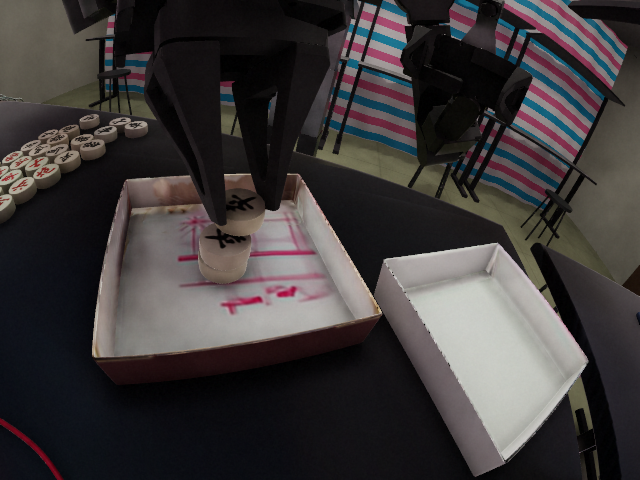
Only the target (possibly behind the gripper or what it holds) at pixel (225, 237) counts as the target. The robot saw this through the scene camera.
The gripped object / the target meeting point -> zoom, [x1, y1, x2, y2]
[160, 170, 310, 320]
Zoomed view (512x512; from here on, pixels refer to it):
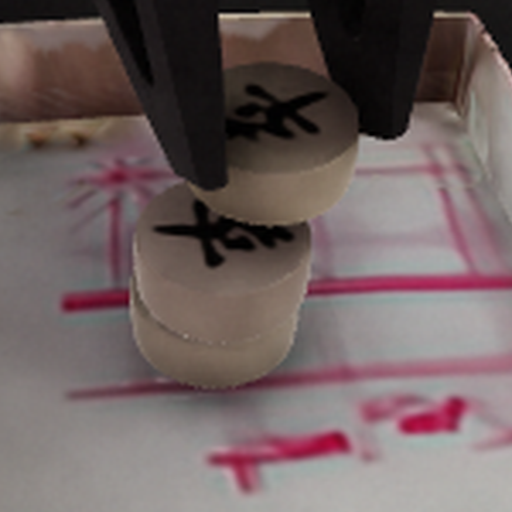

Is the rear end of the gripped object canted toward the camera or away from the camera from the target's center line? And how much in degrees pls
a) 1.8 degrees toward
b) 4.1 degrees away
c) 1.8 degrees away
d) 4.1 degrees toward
d

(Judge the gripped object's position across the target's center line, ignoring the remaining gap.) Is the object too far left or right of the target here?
right

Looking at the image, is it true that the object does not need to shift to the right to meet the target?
Yes

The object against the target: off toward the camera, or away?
away

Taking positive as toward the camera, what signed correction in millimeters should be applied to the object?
+11 mm
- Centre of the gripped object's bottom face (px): (268, 166)
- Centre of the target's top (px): (223, 229)
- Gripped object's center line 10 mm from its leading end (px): (272, 115)
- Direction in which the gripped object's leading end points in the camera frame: [-0.25, 0.69, 0.68]
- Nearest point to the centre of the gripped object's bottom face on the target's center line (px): (223, 212)
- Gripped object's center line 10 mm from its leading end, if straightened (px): (272, 112)
